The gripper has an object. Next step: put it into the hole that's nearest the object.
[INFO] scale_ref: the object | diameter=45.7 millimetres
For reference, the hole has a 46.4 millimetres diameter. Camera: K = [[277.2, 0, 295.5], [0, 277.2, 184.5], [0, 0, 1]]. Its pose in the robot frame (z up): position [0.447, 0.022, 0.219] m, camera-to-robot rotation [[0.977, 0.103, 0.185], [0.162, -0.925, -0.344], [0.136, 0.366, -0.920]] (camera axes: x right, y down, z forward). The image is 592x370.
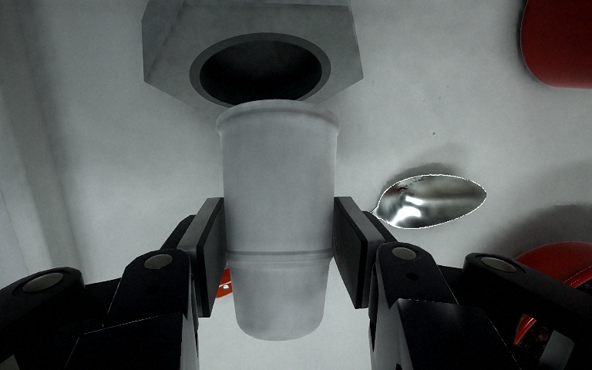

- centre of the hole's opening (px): [262, 80]
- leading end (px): [279, 126]
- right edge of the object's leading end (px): [339, 126]
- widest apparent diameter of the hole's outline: 123 px
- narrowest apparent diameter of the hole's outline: 66 px
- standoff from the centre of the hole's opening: 19 mm
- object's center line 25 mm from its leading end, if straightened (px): [286, 191]
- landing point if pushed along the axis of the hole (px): [273, 80]

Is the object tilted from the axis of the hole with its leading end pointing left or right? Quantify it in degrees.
right, 6°

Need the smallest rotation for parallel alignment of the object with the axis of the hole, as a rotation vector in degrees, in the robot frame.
[-1, 3, 5]

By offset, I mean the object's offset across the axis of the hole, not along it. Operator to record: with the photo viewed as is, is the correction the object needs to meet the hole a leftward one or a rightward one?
Leftward

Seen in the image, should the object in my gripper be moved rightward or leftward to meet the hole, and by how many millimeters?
Leftward, 4 mm

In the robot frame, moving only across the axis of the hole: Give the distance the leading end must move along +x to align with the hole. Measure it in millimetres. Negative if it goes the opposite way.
-4

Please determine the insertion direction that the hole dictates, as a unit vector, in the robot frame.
[-0.19, 0.84, -0.51]

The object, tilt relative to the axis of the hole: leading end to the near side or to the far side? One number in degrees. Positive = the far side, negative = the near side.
0

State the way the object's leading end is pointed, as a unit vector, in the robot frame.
[-0.09, 0.85, -0.51]
